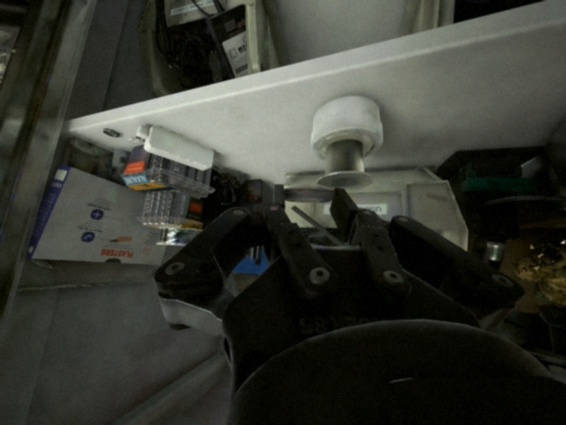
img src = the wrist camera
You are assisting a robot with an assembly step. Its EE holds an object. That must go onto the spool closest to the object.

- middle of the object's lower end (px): (308, 186)
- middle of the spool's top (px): (344, 183)
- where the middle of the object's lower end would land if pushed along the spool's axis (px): (308, 179)
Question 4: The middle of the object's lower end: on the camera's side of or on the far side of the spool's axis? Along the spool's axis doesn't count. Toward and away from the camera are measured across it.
camera's side
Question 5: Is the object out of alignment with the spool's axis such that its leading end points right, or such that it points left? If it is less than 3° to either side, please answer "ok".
ok
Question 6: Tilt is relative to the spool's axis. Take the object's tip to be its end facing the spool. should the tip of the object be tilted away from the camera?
yes
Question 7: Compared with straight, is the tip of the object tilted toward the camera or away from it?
The tip is tilted 8.8° toward the camera.
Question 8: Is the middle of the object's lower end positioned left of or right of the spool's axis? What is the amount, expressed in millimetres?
28 mm left
